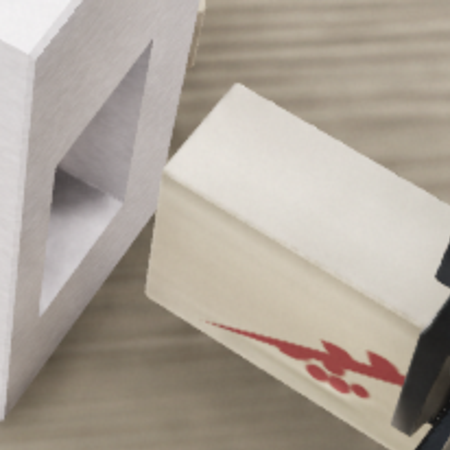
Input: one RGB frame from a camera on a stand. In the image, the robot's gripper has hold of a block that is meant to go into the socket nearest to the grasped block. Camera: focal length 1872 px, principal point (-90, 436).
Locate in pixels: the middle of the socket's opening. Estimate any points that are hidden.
(92, 186)
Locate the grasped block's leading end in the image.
(186, 193)
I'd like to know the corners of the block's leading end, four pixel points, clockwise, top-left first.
(234, 79), (209, 214), (142, 296), (160, 168)
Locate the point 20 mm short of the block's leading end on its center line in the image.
(330, 280)
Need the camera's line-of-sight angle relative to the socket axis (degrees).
77
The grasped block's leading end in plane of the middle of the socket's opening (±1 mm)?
no
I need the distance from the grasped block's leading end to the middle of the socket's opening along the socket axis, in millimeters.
9
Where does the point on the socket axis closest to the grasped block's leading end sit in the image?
(157, 223)
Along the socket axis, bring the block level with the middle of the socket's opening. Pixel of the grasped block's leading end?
(122, 157)
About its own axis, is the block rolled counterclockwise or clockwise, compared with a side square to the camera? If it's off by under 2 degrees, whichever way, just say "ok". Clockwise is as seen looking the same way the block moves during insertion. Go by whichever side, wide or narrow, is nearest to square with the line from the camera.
clockwise
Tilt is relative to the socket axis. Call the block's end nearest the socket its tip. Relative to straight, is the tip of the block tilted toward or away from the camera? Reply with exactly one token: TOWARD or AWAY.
AWAY
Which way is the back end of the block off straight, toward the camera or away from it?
Toward the camera, by 3°.
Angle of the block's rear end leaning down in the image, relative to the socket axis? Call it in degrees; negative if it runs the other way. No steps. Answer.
2
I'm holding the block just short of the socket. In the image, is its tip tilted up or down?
Up
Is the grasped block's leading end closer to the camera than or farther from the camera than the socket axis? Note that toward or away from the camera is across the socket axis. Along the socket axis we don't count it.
farther
